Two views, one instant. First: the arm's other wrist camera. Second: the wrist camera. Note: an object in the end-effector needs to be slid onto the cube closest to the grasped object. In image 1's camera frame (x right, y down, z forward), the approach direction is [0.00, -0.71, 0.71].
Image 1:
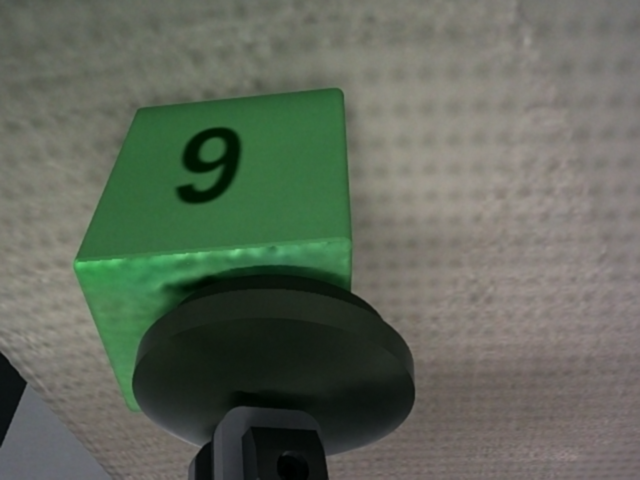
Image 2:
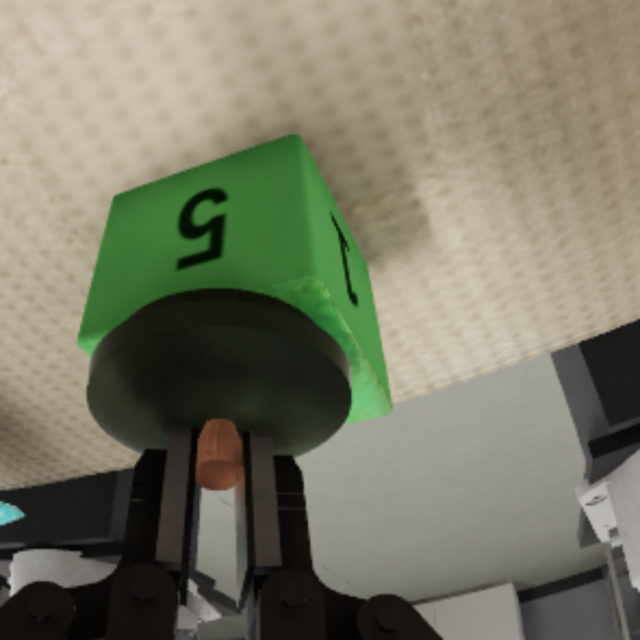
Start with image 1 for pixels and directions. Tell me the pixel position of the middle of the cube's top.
(221, 344)
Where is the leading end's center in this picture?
(278, 347)
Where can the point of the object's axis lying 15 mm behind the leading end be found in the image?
(274, 401)
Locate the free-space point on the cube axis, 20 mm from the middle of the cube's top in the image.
(211, 416)
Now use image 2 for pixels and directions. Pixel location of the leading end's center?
(220, 362)
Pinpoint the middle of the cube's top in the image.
(245, 385)
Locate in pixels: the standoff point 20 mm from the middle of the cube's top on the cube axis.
(243, 448)
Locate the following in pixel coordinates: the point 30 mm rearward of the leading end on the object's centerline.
(217, 464)
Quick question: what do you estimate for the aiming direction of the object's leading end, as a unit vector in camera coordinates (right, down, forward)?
[0.05, -0.66, 0.75]
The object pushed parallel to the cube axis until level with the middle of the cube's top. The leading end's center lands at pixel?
(220, 356)
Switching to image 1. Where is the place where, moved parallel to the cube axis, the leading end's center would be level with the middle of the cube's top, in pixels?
(278, 341)
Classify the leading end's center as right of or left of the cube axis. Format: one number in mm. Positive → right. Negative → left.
14.4
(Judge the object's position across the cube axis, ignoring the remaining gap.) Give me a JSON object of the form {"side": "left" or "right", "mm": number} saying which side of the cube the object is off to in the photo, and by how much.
{"side": "right", "mm": 14.4}
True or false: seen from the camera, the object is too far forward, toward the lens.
True
